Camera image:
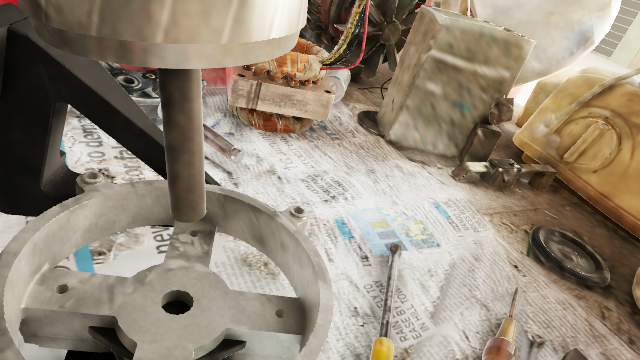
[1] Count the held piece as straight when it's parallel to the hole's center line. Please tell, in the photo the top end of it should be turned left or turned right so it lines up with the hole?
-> right

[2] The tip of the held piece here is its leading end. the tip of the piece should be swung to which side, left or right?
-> left
